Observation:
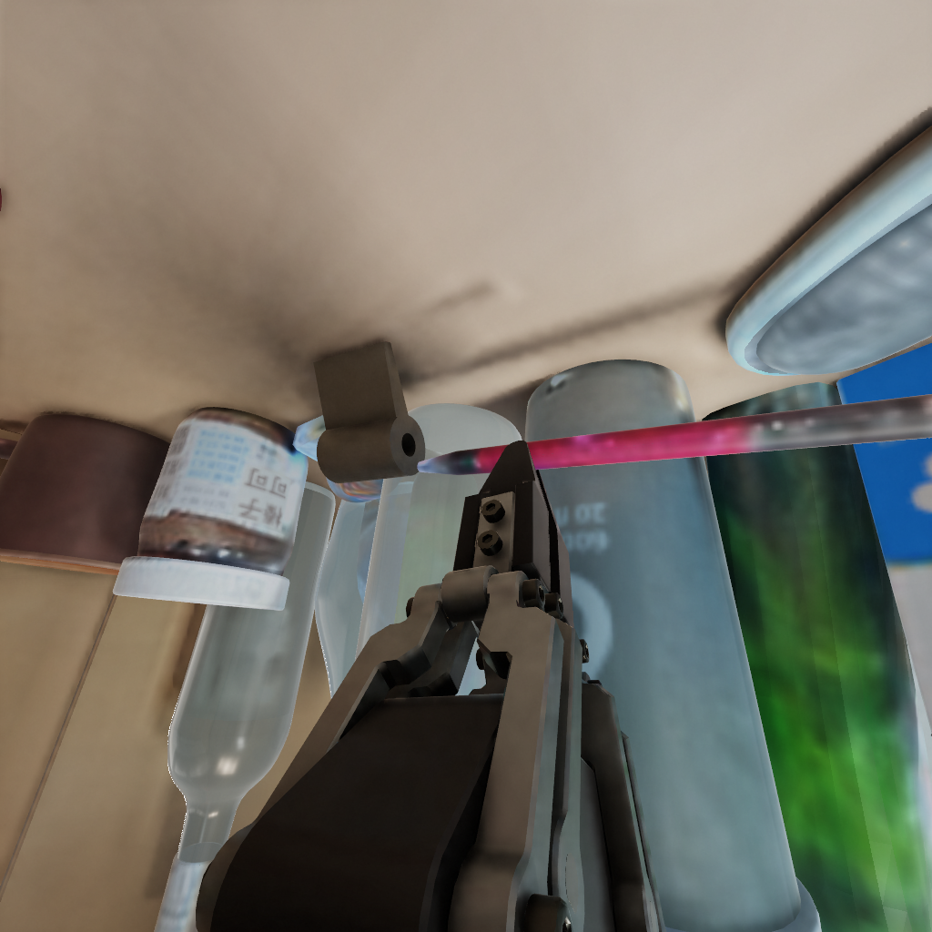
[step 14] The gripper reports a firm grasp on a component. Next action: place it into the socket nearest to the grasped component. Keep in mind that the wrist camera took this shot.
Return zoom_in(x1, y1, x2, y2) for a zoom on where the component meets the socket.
zoom_in(390, 420, 500, 530)
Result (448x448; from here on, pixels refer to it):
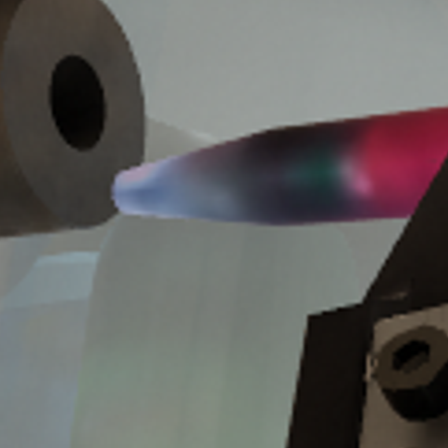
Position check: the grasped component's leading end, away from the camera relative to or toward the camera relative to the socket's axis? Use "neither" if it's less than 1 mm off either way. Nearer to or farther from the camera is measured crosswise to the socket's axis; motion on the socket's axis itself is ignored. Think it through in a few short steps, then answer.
Leading end at x=126, y=192, socket at x=78, y=102
Gap along the axis ≈ 6.3 mm
Pushed straight in, it lands at x=75, y=198
Its miss has a component of 16.5 px toward the camera
Scale that way ≈ 5.51 px/mm
Offset = 16.5 / 5.51 = 3.0 mm
So: toward
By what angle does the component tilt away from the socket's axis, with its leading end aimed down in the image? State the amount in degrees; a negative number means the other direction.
-1
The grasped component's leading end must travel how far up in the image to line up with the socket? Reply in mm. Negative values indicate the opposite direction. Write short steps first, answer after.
Leading end at x=126, y=192, socket at x=78, y=102
Gap along the axis ≈ 6.3 mm
Pushed straight in, it lands at x=75, y=198
Its miss has a component of 94.2 px down in the image
Scale that way ≈ 9.67 px/mm
Offset = 94.2 / 9.67 = 9.7 mm
So: 9.7
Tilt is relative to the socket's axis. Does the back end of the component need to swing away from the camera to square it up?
Yes
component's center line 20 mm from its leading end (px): x=292, y=175
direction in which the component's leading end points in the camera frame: [-0.85, 0.08, 0.53]
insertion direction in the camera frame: [-0.89, 0.10, 0.45]
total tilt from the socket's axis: 5°
